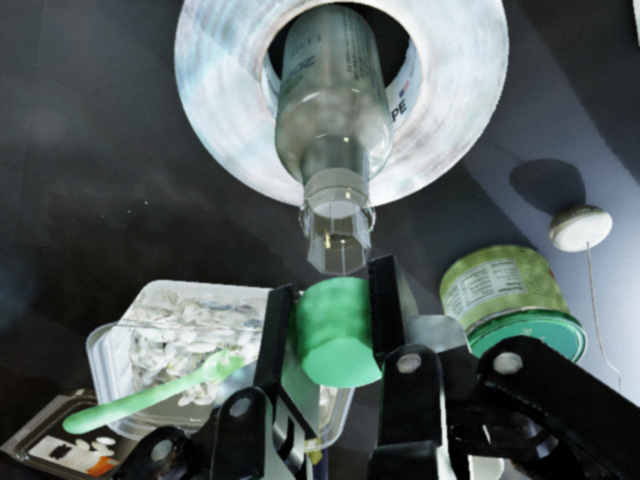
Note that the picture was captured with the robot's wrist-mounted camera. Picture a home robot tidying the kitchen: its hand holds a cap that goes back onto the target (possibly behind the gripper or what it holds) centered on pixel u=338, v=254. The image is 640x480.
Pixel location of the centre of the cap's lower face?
[341, 306]

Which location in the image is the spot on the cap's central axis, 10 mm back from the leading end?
[344, 336]

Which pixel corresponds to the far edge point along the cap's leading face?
[342, 333]

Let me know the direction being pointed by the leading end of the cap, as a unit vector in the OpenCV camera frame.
[-0.05, -0.70, 0.71]

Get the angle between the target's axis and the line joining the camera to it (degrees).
43

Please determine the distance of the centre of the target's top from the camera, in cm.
17.3 cm

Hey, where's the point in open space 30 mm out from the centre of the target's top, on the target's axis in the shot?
[341, 329]

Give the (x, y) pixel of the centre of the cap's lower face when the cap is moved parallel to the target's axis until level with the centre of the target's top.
[339, 245]

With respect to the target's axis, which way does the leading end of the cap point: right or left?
Left

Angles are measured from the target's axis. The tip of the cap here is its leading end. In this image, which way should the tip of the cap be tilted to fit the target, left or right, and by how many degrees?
Right, 3 degrees

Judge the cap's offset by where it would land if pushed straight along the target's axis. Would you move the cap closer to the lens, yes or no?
No

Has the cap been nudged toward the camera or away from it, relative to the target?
Toward it

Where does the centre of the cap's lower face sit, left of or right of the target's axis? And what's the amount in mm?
0.2 mm right

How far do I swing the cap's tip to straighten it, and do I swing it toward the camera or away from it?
3°, away from the camera
